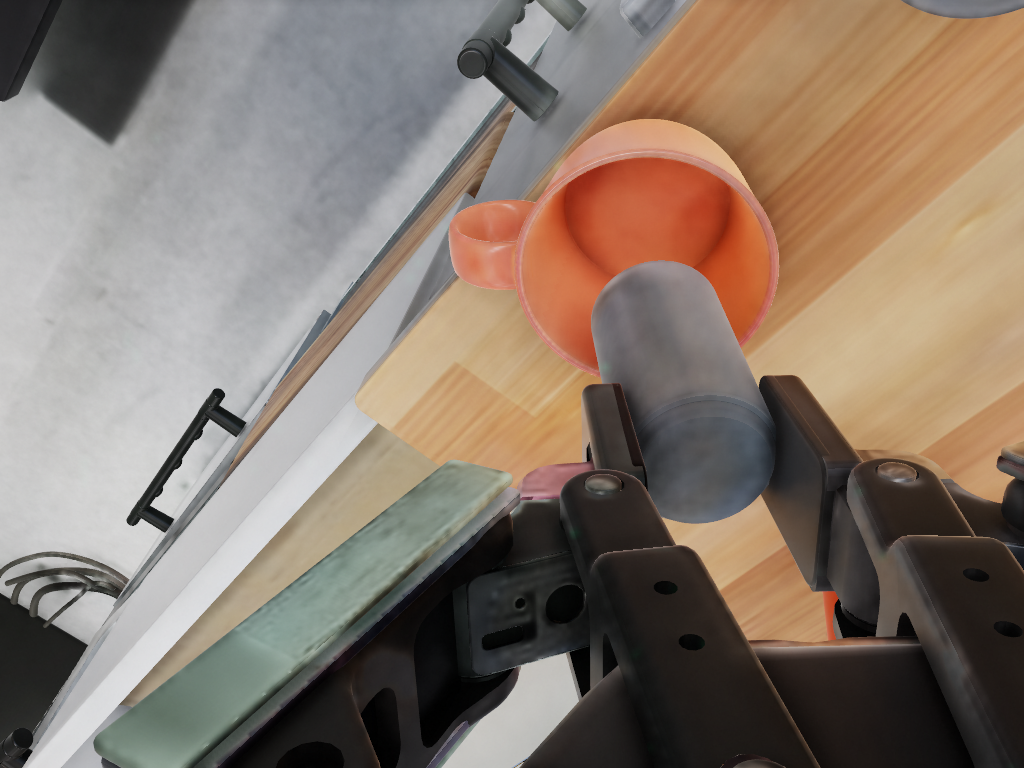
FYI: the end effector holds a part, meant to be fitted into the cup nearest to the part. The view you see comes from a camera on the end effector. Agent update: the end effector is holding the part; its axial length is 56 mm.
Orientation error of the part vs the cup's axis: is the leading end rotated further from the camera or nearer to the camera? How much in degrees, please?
Further, 1.0 degrees
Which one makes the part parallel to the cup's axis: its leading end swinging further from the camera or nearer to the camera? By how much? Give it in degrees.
Nearer, 1.0 degrees
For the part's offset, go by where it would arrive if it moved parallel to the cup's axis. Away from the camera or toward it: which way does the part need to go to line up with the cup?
toward
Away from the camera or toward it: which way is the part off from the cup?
away
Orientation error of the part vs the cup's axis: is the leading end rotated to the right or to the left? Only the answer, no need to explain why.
Left
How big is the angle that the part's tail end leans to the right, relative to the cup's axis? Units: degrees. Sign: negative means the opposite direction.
9.1
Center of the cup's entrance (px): (643, 276)
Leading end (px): (654, 317)
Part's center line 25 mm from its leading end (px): (674, 378)
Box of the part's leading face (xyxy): [590, 259, 718, 372]
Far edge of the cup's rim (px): (641, 379)
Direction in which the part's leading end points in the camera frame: [-0.02, -0.53, 0.84]
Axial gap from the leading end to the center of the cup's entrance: 7.4 mm
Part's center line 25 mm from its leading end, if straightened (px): (653, 380)
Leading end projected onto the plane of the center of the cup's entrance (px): (655, 301)
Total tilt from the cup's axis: 9.1 degrees
